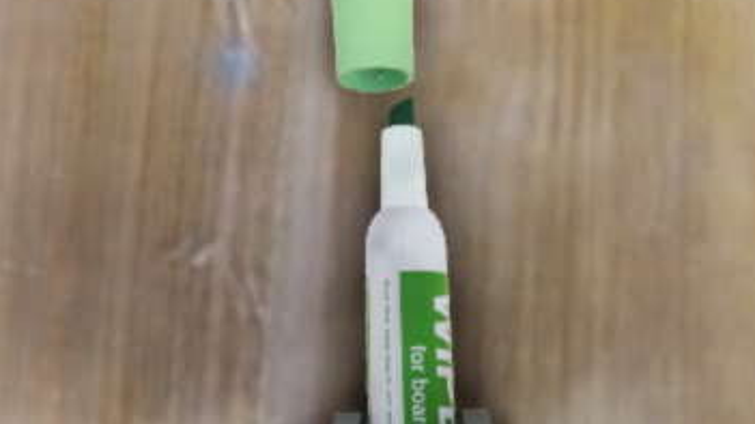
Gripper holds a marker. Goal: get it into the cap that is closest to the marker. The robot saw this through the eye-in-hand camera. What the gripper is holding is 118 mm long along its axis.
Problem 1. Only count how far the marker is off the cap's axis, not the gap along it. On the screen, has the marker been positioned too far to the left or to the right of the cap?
It has been positioned too far to the right.
